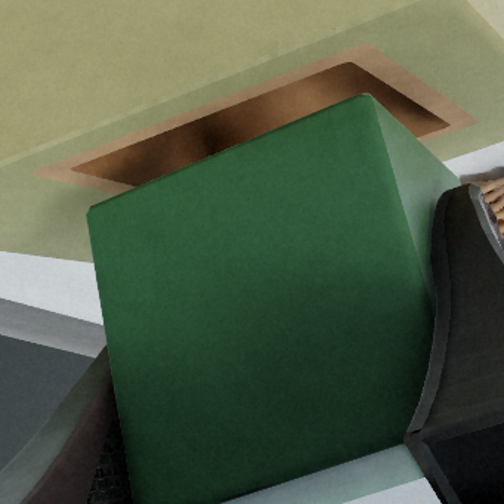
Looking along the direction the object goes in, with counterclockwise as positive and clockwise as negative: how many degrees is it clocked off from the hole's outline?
-3°
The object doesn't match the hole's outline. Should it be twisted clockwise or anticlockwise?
anticlockwise
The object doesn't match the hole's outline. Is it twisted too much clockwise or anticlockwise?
clockwise
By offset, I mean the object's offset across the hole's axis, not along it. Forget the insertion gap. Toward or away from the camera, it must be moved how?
Away from the camera
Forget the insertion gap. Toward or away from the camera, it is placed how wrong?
Too much toward the camera
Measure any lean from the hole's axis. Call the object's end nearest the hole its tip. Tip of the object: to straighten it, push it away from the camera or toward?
Toward
